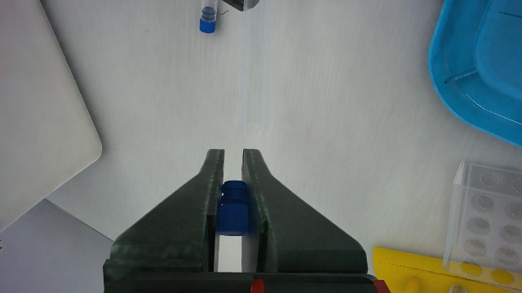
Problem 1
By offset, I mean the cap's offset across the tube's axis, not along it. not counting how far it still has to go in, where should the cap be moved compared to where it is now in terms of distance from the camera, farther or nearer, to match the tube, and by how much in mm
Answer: nearer, 2.9 mm
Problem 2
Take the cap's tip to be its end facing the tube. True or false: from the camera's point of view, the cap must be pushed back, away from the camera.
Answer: False
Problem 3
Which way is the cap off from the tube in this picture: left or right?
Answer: left
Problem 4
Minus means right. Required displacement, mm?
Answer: -5.8 mm
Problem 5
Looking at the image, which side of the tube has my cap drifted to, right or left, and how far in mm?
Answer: Left, 5.8 mm
